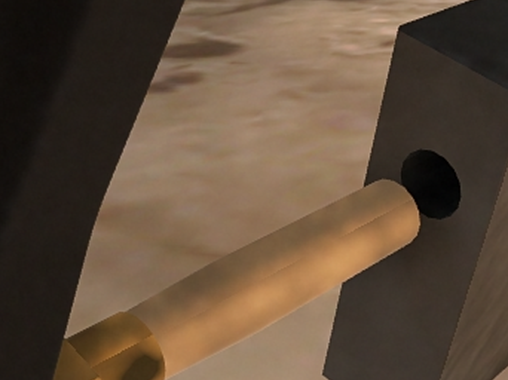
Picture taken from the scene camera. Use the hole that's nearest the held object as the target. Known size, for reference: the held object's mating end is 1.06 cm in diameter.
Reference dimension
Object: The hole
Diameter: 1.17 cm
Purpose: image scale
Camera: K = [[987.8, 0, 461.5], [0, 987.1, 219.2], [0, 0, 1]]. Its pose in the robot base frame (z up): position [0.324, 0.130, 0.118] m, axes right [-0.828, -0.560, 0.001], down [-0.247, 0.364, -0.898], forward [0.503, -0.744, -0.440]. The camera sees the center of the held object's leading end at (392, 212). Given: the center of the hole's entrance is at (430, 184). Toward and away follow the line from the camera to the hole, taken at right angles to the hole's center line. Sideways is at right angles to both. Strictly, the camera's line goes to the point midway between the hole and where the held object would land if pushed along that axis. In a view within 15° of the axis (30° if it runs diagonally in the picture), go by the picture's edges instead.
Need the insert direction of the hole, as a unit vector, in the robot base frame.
[0.00, -1.00, 0.00]

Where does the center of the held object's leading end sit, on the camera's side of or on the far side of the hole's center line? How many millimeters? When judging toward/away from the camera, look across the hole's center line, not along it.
Far side, 1.5 mm

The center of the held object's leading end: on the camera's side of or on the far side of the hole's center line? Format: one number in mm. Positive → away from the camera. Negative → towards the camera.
1.5

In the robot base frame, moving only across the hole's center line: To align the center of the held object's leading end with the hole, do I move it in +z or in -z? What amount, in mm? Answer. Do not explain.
+z, 1.5 mm

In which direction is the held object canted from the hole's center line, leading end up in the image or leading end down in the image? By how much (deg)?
Down, 1 degree

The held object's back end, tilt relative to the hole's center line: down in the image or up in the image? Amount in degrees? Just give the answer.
Up, 1 degree

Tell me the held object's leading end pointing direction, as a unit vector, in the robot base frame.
[-0.02, -1.00, -0.01]

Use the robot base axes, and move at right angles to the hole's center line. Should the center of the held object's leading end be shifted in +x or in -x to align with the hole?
-x

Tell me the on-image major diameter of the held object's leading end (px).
69 px

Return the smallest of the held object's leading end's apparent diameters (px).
48 px

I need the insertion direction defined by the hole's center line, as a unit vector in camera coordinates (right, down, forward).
[0.56, -0.36, 0.74]

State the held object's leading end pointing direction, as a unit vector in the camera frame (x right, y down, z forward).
[0.58, -0.35, 0.74]

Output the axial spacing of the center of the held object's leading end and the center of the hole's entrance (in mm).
9.1 mm

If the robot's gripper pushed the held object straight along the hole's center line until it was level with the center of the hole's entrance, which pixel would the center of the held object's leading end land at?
(426, 192)

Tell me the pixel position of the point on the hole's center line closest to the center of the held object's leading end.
(395, 204)
